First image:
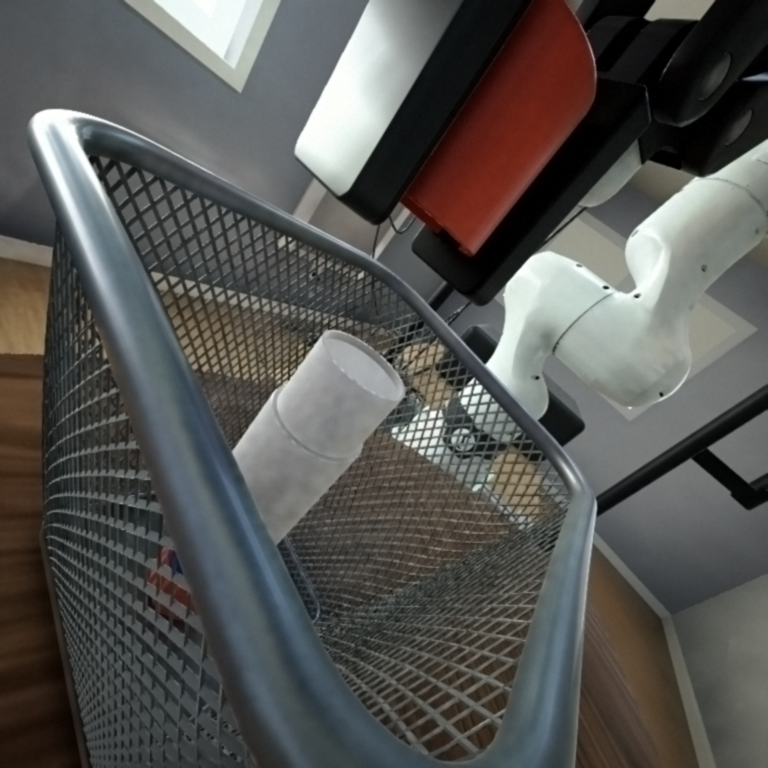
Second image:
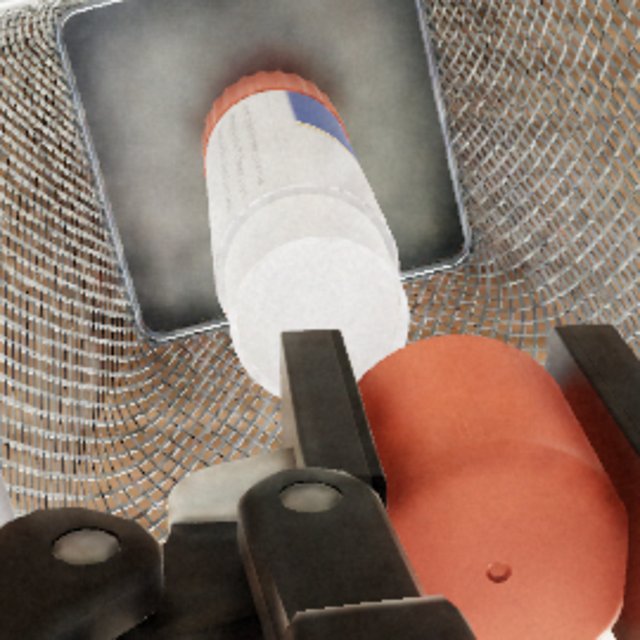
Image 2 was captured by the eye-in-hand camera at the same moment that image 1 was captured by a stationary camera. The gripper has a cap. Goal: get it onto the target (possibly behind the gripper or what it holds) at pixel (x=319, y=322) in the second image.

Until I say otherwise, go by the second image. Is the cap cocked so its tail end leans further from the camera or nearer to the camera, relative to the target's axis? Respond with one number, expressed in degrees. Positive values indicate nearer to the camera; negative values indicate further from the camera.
-1
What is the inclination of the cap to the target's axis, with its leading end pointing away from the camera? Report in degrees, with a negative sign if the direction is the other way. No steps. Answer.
-1
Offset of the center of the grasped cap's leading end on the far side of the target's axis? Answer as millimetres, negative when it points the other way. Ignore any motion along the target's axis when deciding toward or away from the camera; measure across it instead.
+6.9
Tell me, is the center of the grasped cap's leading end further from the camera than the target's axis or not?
Yes
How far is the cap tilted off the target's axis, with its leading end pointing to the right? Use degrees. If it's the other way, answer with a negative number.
+1
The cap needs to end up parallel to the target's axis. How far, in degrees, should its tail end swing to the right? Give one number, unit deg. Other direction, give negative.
+1
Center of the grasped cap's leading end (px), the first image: (412, 208)
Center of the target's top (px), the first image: (365, 363)
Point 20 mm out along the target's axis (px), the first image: (423, 292)
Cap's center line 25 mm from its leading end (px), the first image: (519, 54)
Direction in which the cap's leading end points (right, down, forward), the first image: [-0.60, 0.72, 0.35]
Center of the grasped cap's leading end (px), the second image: (451, 446)
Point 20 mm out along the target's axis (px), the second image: (336, 383)
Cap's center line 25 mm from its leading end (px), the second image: (497, 567)
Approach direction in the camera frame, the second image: [-0.04, -0.28, 0.96]
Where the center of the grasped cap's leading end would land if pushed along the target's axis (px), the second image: (409, 344)
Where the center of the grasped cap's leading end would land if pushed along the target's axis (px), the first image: (319, 339)
